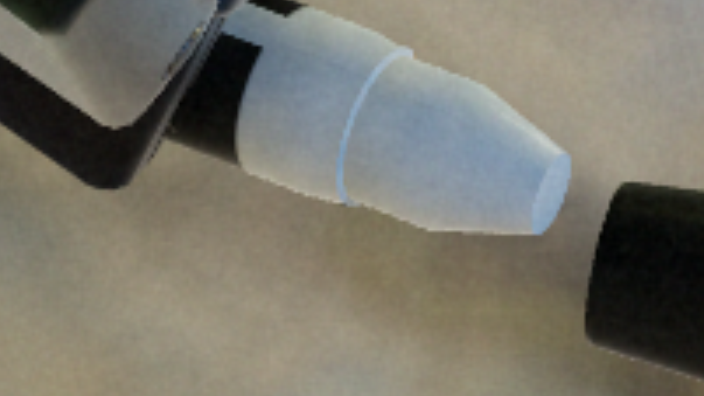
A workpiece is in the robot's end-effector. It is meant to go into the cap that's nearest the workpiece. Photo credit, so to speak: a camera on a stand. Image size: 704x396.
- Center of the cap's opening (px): (607, 262)
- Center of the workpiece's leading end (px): (551, 193)
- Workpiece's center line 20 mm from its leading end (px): (361, 121)
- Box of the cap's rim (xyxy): [586, 187, 628, 339]
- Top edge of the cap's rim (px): (624, 186)
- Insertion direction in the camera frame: [0.95, 0.20, -0.23]
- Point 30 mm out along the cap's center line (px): (307, 196)
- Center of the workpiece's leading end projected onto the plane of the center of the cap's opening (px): (603, 205)
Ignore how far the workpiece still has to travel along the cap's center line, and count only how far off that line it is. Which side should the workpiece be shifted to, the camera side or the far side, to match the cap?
The far side, 9 mm.
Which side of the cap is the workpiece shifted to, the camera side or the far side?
The camera side, 9 mm.
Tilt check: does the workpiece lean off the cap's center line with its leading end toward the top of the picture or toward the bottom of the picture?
Down
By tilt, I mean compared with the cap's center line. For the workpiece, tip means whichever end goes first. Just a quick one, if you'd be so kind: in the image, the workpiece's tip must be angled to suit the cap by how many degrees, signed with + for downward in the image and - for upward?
-8°
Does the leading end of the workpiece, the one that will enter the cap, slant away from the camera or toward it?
toward
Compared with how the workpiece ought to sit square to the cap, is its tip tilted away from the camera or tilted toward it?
Toward it
